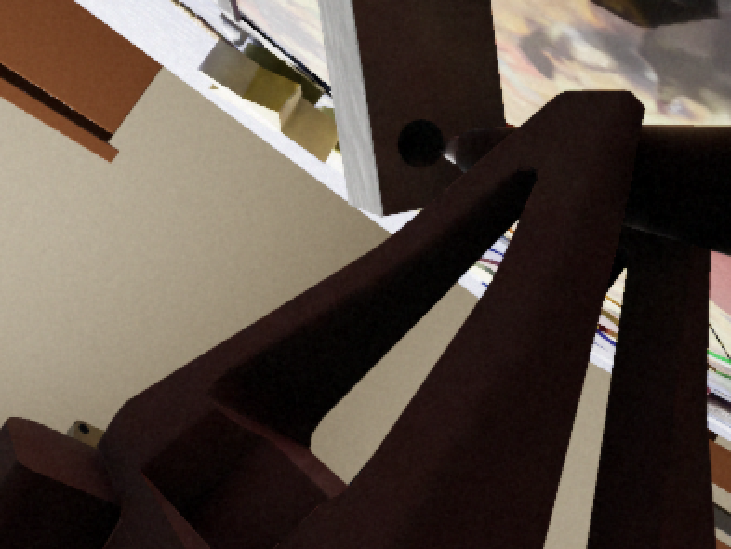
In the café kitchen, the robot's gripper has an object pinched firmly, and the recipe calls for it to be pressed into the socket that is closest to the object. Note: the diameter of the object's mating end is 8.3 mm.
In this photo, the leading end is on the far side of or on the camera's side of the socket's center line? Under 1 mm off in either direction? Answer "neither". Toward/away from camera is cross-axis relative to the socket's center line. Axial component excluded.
far side

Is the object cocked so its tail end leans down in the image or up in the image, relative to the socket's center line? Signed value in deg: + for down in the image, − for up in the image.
+0.7

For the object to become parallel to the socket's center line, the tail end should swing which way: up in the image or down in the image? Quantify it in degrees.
0.7° up

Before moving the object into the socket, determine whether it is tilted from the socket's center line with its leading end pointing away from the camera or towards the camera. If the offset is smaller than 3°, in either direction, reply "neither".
towards

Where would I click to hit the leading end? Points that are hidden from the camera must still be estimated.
(440, 146)

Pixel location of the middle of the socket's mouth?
(421, 144)

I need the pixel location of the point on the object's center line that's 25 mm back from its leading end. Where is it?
(517, 158)

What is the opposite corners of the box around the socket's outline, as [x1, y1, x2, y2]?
[398, 119, 443, 168]

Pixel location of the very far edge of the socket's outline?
(443, 146)

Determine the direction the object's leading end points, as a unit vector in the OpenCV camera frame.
[-0.49, -0.11, 0.87]

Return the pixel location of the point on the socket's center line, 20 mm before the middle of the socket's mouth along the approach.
(464, 149)

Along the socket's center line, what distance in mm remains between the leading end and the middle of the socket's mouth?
2.3 mm

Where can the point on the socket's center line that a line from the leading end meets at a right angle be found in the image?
(425, 144)

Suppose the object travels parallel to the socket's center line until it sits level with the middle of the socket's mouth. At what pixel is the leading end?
(435, 146)

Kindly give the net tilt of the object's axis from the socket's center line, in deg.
7.3
